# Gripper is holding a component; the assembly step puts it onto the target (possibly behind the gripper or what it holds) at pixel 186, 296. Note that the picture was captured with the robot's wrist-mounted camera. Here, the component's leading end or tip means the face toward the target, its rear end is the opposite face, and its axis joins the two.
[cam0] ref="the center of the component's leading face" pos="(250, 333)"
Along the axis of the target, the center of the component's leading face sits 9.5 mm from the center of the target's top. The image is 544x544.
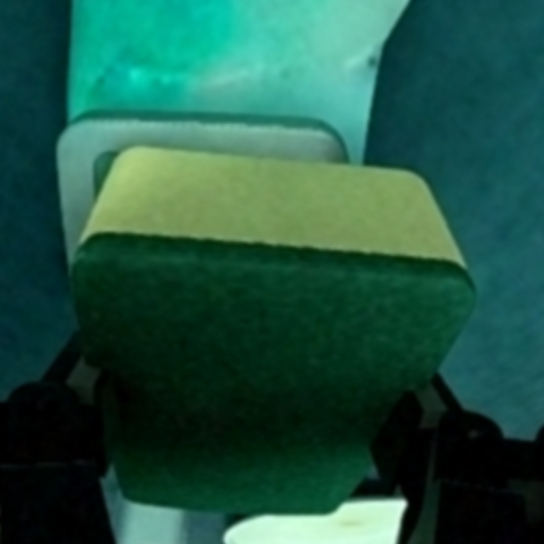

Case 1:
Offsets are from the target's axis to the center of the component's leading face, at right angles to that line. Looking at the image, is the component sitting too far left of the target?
No
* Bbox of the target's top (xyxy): [35, 109, 356, 406]
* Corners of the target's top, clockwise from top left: (35, 109), (356, 135), (284, 406), (88, 384)
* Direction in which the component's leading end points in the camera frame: [0.07, -0.56, 0.83]
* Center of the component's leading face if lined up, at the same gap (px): (181, 322)
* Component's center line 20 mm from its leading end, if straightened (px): (247, 398)
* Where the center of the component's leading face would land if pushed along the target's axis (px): (251, 307)
